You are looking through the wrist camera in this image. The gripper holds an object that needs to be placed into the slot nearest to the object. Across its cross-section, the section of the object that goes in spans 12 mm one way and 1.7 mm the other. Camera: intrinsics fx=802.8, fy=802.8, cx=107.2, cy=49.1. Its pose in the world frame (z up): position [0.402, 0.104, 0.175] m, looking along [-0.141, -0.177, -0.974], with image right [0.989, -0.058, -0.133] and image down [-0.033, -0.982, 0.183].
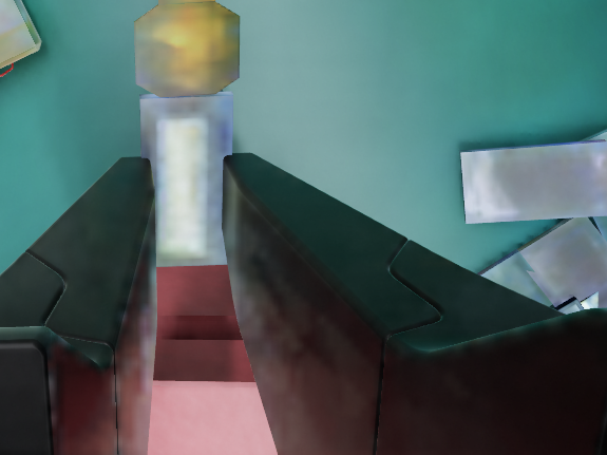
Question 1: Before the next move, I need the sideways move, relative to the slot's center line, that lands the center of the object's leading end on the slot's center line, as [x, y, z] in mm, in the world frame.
[-0.7, 0.0, -12.2]

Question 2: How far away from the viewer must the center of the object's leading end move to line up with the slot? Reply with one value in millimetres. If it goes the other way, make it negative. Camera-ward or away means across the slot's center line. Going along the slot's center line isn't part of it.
12.3

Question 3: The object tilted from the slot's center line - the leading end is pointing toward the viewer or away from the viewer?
away

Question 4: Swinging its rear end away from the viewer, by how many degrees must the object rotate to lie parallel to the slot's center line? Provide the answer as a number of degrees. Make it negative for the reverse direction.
10

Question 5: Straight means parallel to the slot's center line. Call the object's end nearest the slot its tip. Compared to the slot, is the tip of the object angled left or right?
Left.

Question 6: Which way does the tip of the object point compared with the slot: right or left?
Left

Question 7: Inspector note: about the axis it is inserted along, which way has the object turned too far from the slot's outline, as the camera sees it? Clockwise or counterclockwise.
counterclockwise

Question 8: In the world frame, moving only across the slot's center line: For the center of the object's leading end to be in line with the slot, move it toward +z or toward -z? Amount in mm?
-z, 12.2 mm

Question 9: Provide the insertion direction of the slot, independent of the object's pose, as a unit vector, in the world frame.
[0.00, -1.00, 0.00]

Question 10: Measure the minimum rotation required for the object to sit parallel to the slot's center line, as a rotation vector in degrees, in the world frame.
[-10, 0, 2]
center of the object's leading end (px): (186, 263)
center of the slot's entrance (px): (188, 327)
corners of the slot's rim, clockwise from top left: (135, 315), (244, 315), (246, 340), (131, 339)
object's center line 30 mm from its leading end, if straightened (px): (176, 51)
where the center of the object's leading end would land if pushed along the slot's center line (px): (190, 372)
